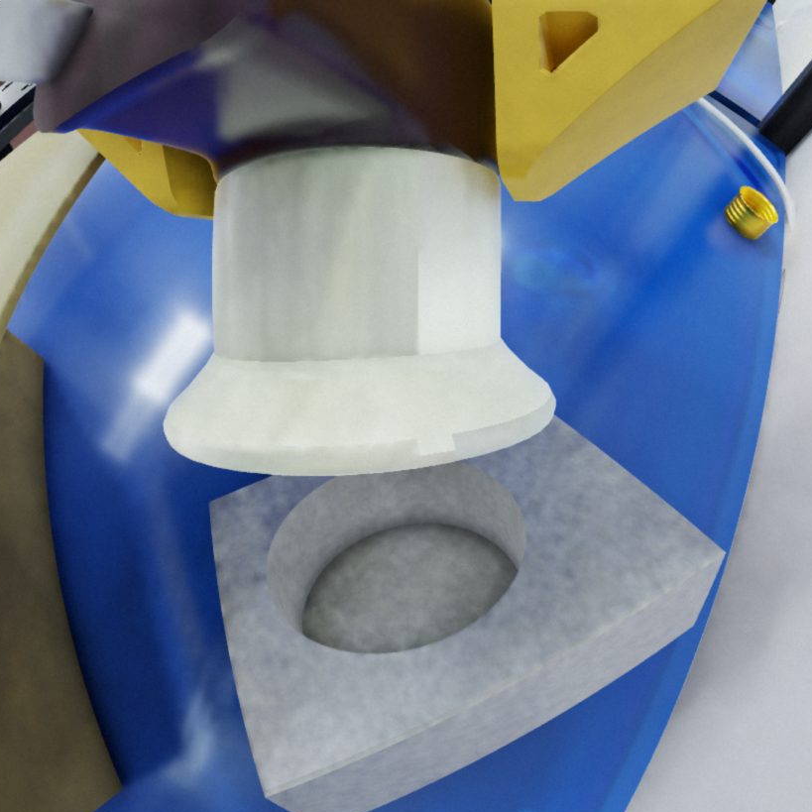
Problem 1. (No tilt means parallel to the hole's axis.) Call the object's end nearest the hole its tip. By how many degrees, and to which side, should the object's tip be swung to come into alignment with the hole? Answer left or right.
10.9 degrees, right
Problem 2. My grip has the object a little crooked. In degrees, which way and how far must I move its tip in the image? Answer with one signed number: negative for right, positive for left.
-10.9°
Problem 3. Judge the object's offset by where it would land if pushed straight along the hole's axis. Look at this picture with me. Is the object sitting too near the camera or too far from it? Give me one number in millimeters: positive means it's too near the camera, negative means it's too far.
+9.4 mm
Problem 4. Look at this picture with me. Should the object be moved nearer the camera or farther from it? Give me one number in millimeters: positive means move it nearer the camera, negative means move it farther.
-9.4 mm
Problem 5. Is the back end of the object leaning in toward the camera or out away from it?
away
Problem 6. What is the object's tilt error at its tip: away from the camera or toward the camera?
The tip is off by 12.0° toward the camera.
